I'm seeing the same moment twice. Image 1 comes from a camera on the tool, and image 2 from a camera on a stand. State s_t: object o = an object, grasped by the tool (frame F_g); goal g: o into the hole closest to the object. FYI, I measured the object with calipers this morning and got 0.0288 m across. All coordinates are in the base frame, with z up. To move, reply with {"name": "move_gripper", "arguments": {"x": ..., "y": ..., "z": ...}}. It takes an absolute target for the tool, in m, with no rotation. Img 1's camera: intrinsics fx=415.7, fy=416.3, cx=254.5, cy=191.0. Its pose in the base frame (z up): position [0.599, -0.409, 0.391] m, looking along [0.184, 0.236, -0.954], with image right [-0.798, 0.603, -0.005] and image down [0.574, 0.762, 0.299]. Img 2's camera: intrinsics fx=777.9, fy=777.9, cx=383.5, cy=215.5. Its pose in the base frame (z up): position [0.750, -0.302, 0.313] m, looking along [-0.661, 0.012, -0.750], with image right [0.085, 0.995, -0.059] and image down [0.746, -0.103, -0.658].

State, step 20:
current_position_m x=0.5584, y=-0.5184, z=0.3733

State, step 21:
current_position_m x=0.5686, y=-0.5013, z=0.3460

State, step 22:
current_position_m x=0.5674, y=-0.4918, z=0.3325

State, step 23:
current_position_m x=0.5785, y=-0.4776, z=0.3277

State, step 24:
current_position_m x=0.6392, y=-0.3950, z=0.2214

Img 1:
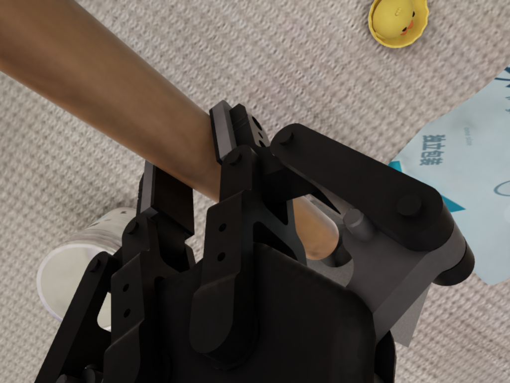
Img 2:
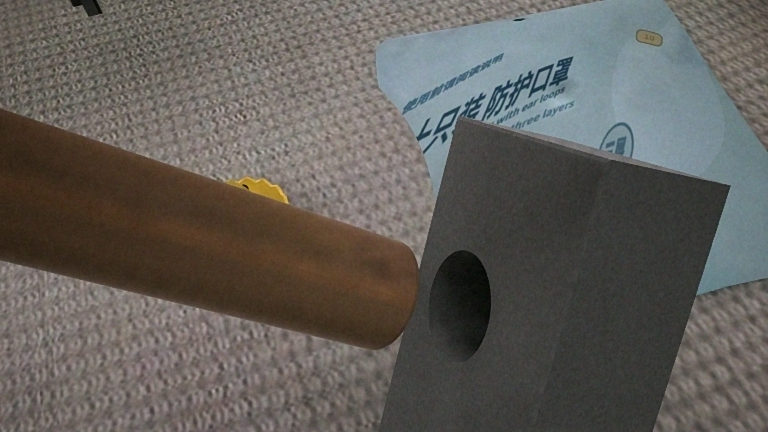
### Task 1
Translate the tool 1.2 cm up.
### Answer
{"name": "move_gripper", "arguments": {"x": 0.6392, "y": -0.3950, "z": 0.2334}}
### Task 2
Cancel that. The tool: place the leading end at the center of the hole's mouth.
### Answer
{"name": "move_gripper", "arguments": {"x": 0.6338, "y": -0.3759, "z": 0.2057}}
